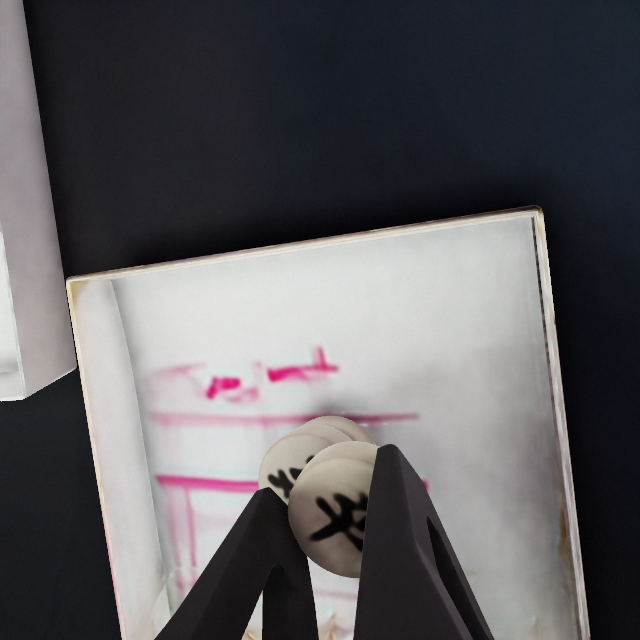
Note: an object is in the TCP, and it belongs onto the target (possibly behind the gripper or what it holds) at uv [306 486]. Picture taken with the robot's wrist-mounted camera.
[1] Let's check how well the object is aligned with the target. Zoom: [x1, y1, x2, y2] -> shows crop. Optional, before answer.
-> [200, 240, 580, 620]
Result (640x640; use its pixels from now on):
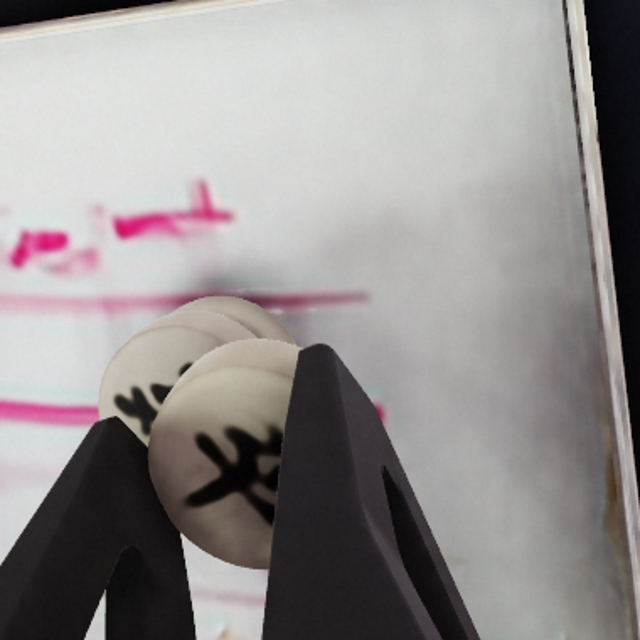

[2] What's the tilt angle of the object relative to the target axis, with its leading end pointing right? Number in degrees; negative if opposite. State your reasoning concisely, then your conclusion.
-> Leading end at x=267, y=434
10 mm back along its center line: x=251, y=470
If it were straight, that would be at x=248, y=463
The difference has a component of 2.6 px right
At about 8.13 px/mm, that's 2.6 / 8.13 = 0.3 mm
Its tail end leans asin(0.3 / 10) = 2° that way, so its leading end points left
=> -2

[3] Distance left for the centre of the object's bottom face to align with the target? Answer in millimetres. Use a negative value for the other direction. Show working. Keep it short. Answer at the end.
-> Leading end at x=267, y=434, target at x=180, y=415
Gap along the axis ≈ 13.5 mm
Pushed straight on, it lands at x=290, y=399
Its miss has a component of 110.6 px right
Scale that way ≈ 6.79 px/mm
Offset = 110.6 / 6.79 = 16.3 mm
=> +16.3

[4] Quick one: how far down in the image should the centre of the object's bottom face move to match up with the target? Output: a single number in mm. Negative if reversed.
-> +4.0

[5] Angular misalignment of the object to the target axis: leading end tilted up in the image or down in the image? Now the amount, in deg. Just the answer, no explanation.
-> 4° up

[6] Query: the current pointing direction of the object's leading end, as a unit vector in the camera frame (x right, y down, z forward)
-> [0.26, -0.17, 0.95]
